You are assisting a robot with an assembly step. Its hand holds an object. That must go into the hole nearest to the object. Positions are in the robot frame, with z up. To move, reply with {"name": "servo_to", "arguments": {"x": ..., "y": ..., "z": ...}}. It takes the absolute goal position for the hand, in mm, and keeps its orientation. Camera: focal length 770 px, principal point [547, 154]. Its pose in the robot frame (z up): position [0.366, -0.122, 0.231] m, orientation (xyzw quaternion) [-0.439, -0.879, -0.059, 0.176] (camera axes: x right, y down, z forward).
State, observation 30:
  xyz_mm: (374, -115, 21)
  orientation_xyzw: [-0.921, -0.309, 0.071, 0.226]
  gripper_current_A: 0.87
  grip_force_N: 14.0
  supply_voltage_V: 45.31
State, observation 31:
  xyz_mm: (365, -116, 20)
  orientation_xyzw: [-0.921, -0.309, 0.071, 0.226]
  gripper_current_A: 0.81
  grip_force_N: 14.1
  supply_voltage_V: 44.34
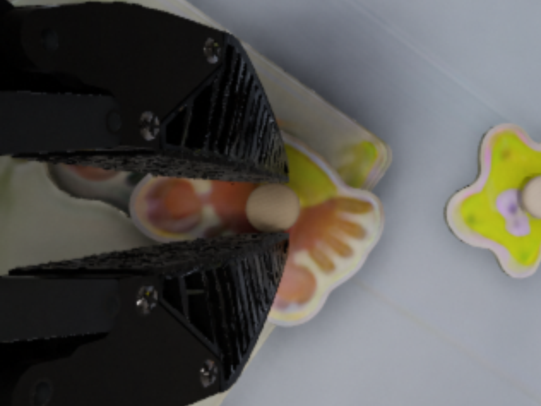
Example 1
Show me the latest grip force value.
14.1 N

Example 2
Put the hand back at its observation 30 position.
{"name": "servo_to", "arguments": {"x": 374, "y": -115, "z": 21}}
